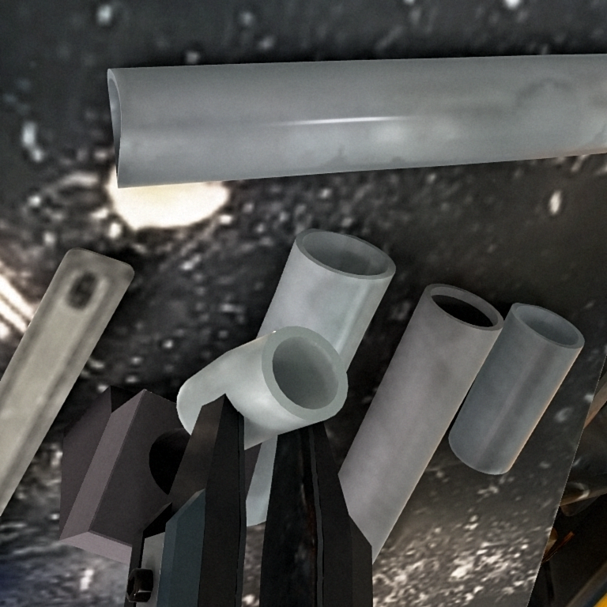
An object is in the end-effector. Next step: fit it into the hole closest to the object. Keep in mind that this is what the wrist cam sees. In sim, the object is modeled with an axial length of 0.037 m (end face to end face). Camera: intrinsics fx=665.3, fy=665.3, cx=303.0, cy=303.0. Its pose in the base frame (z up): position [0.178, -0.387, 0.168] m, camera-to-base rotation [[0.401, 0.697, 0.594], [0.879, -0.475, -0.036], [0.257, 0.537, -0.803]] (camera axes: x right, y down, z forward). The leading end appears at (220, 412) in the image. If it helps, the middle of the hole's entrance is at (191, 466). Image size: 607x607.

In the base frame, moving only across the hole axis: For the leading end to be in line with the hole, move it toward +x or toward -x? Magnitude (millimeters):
7.5 mm +x
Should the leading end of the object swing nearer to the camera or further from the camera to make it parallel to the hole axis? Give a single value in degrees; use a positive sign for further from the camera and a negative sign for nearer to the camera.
-1
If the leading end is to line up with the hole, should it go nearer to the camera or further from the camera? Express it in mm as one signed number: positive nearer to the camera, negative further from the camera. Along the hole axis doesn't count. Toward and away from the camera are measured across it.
-2.4
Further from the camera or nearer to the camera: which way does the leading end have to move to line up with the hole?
further
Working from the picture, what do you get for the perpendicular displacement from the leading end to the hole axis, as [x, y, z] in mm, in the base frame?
[7.5, 1.3, 5.0]
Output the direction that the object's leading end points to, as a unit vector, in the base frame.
[0.48, -0.64, -0.59]
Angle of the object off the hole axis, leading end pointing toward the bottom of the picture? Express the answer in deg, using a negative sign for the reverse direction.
-1
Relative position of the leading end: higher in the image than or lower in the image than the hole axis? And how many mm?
8.8 mm higher
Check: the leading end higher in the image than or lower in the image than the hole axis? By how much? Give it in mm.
8.8 mm higher
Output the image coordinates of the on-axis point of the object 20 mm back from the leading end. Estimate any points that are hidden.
(263, 392)
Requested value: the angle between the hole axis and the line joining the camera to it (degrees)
24
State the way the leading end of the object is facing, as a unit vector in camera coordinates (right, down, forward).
[-0.52, 0.33, 0.79]
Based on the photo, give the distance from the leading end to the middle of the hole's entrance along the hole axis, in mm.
31.0
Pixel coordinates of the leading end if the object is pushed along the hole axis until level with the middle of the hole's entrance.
(169, 438)
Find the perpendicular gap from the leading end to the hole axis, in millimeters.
9.1
